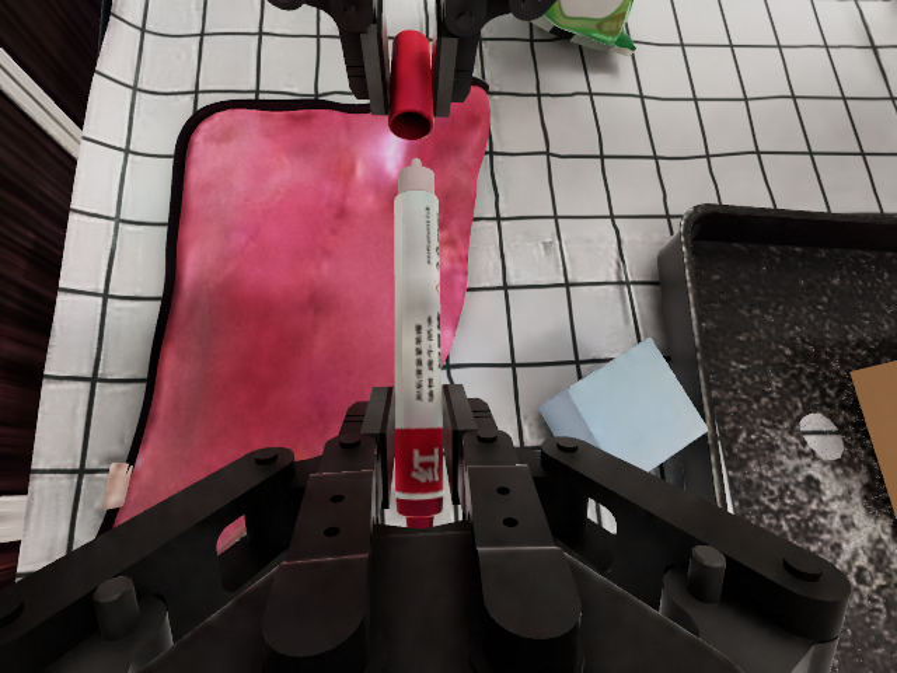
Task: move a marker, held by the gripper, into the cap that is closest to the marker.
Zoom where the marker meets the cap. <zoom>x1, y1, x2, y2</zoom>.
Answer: <zoom>270, 110, 500, 340</zoom>
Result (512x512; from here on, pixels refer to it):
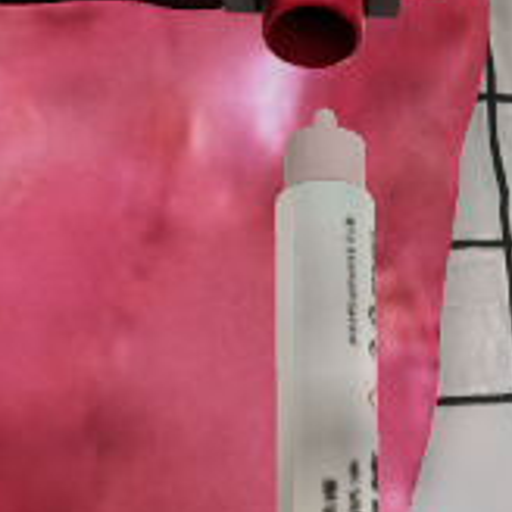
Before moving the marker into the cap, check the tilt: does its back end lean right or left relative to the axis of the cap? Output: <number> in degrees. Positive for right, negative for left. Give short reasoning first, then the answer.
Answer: Leading end at (324, 109)
50 mm back along its center line: (327, 419)
If it were straight, that would be at (325, 408)
The difference has a component of 2.7 px right
At about 6.81 px/mm, that's 2.7 / 6.81 = 0.4 mm
Its back end leans asin(0.4 / 50) = 0° that way
So: 0
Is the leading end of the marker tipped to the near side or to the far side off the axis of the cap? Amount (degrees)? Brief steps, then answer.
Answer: If it were straight, the marker would be seen about 54° from end-on
It's seen about 60° from end-on
Its back end leans 60 - 54 = 6° to the far side, so its leading end points to the near side
So: 6 degrees to the near side
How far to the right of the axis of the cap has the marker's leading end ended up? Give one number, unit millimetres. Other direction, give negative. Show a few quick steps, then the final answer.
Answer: Leading end at (324, 109), cap at (312, 37)
Gap along the axis ≈ 13.4 mm
Pushed straight in, it lands at (323, 37)
Its miss has a component of 11.2 px right
Scale that way ≈ 6.25 px/mm
Offset = 11.2 / 6.25 = 1.8 mm
So: 1.8
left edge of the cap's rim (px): (268, 35)
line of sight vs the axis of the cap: 51 degrees
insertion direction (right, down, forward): [-0.02, -0.96, 0.27]
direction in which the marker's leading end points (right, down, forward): [-0.02, -0.99, 0.16]
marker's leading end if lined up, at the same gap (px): (312, 109)
